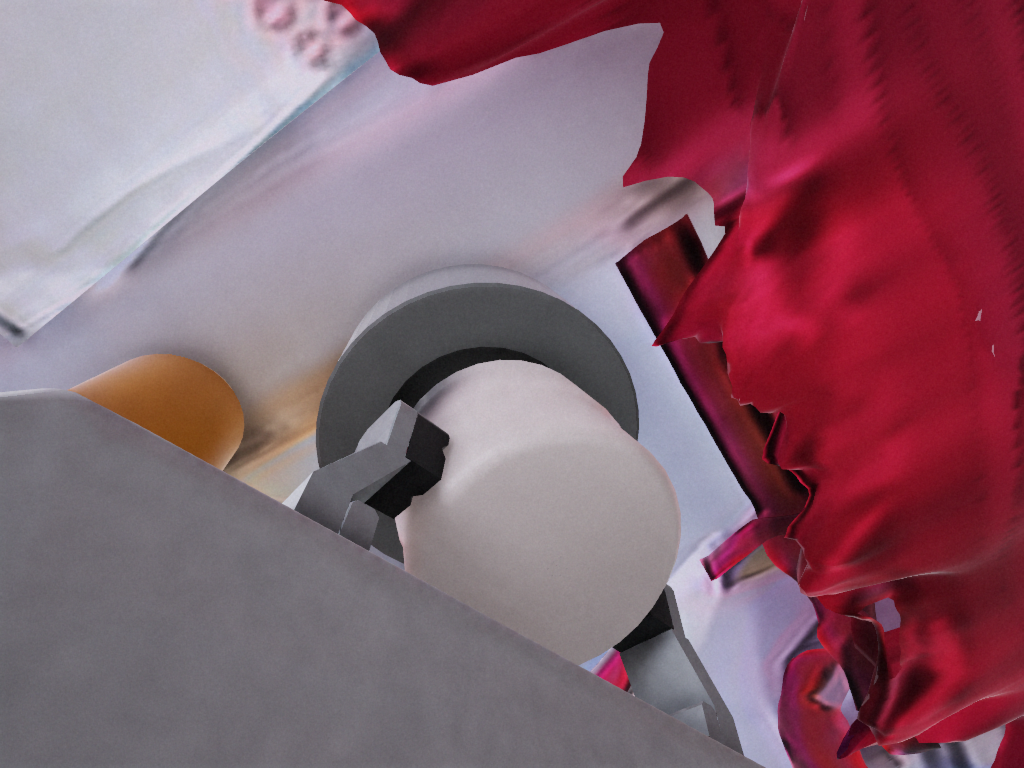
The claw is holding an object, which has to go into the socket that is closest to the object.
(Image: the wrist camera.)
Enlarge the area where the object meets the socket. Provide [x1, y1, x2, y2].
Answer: [260, 170, 730, 640]
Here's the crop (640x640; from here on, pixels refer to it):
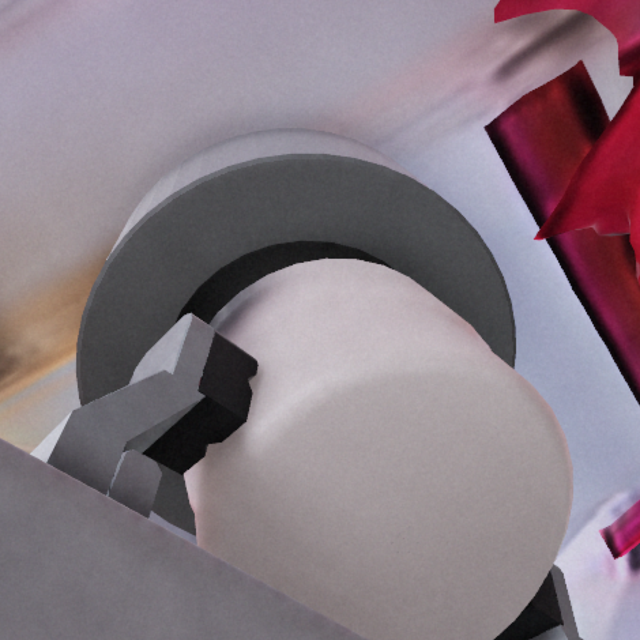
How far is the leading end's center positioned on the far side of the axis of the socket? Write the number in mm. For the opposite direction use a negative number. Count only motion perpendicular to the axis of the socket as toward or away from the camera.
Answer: -1
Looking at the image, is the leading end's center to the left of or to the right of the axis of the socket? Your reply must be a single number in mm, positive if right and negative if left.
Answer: 4
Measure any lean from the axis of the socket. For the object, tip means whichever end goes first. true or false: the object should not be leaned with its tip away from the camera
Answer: true
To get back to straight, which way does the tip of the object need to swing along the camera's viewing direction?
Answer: Toward the camera
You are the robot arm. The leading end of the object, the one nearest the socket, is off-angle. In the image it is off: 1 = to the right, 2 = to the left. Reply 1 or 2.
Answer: 2
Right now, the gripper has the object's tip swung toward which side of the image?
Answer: Left
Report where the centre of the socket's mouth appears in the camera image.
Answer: (306, 375)
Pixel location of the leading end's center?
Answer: (330, 401)
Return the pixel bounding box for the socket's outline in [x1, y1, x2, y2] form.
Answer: [164, 241, 439, 492]
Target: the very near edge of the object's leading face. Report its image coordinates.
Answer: (296, 263)
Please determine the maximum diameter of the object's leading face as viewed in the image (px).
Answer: 294
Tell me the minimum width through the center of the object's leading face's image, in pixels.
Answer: 261
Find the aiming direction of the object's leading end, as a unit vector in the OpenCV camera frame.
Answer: [-0.24, -0.28, 0.93]
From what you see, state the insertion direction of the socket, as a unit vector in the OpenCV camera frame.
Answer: [-0.15, -0.34, 0.93]
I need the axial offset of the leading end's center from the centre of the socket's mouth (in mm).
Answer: 19
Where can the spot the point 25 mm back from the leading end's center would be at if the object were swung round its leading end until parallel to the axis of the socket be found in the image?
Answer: (345, 459)
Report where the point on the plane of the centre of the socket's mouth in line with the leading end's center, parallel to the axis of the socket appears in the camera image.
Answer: (321, 366)
